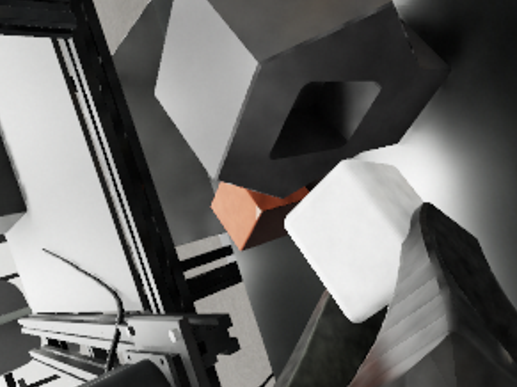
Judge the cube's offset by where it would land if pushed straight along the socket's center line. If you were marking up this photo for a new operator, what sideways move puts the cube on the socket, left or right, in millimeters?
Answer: Right, 10.3 mm
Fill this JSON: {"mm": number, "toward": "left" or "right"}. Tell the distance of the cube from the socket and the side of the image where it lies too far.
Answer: {"mm": 10.3, "toward": "left"}
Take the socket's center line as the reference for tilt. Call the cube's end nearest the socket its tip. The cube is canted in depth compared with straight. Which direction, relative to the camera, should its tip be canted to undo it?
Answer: Away from the camera
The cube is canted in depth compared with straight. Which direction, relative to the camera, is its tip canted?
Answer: Toward the camera
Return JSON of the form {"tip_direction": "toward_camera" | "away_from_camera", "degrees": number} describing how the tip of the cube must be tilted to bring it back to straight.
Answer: {"tip_direction": "away_from_camera", "degrees": 3}
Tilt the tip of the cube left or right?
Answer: Left
